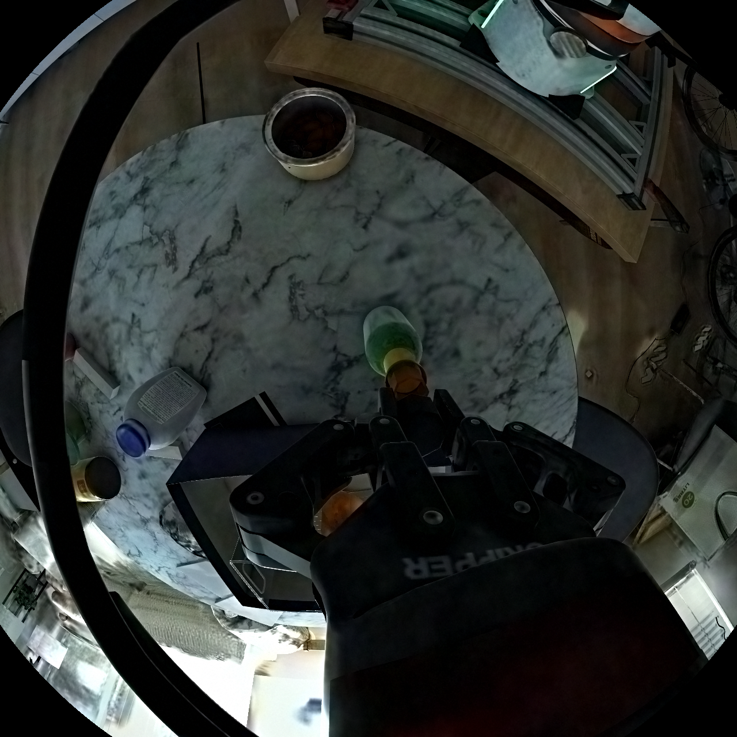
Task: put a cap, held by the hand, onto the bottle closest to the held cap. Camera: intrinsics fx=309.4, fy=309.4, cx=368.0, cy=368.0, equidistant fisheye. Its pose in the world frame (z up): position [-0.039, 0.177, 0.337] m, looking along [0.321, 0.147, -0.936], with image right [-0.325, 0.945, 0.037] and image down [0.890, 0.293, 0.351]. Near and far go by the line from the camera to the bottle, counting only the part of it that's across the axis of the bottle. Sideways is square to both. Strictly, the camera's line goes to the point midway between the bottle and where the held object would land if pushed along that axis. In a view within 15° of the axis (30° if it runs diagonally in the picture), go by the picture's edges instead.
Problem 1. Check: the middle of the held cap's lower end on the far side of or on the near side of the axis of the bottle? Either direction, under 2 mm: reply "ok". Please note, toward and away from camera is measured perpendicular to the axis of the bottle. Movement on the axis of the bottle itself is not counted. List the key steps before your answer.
Leading end at (413, 414), bottle at (411, 393)
Gap along the axis ≈ 19.2 mm
Pushed straight on, it lands at (407, 399)
Its miss has a component of 3.8 px to the far side
Scale that way ≈ 1.51 px/mm
Offset = 3.8 / 1.51 = 2.5 mm
Answer: far side

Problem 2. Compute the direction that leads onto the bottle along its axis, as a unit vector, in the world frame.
[0.00, 0.00, -1.00]

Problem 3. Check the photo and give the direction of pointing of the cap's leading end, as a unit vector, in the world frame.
[0.01, 0.00, -1.00]

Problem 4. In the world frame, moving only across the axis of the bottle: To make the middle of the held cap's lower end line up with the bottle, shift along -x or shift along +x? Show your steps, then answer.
Move right ≈ 2.9 mm, along [-0.64, 0.77, 0.00]
Move to the far side ≈ -2.5 mm, along [0.77, 0.64, 0.00]
x: 2.9 × -0.64 + -2.5 × 0.77 = -3.8 mm
Answer: -x

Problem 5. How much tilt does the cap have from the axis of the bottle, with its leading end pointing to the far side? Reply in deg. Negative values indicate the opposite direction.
1

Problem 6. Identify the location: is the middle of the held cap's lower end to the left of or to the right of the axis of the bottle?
left

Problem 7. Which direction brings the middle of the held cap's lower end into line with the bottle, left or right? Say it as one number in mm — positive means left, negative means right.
-2.9
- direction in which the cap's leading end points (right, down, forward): [-0.04, -0.34, 0.94]
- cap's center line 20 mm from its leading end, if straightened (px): (420, 435)
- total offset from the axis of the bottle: 3.8 mm
